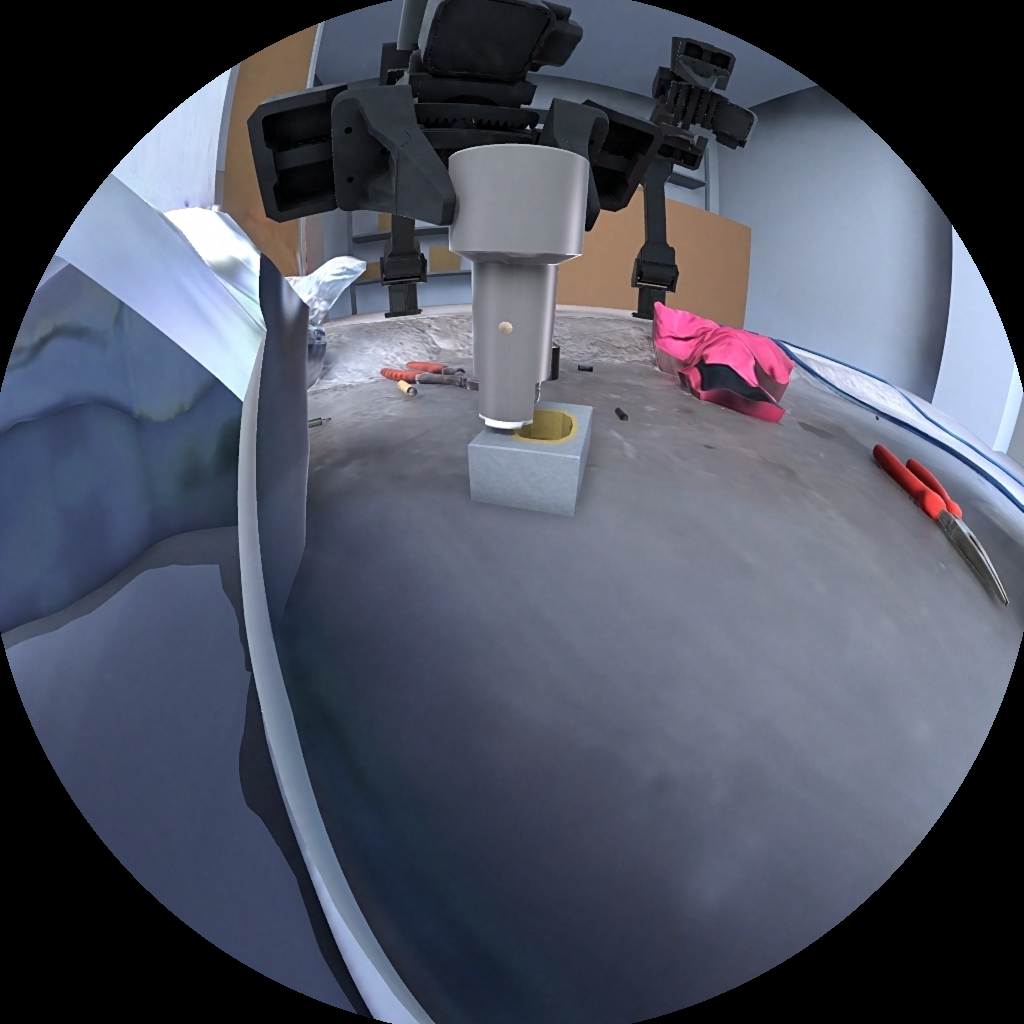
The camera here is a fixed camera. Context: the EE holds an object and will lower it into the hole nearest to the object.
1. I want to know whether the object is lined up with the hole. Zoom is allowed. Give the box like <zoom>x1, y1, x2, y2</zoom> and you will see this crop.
<zoom>290, 60, 740, 510</zoom>
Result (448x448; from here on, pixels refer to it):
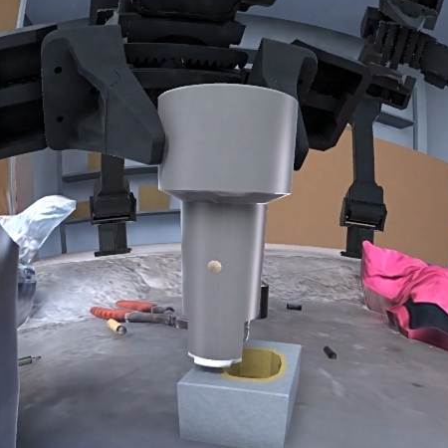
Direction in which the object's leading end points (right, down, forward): [-0.03, 0.72, 0.69]
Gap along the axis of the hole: 5.3 mm
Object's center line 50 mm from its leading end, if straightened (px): (219, 220)
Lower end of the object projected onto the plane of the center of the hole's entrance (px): (219, 361)
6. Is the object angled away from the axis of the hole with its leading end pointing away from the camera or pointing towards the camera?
Away
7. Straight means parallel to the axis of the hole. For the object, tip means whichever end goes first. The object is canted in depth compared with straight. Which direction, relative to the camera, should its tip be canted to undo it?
Toward the camera
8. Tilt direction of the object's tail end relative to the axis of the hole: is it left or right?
Right
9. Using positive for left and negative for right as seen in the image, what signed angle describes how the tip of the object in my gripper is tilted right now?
2°
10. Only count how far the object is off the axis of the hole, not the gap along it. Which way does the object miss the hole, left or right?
left
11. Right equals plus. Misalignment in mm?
-13.2 mm
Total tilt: 10°
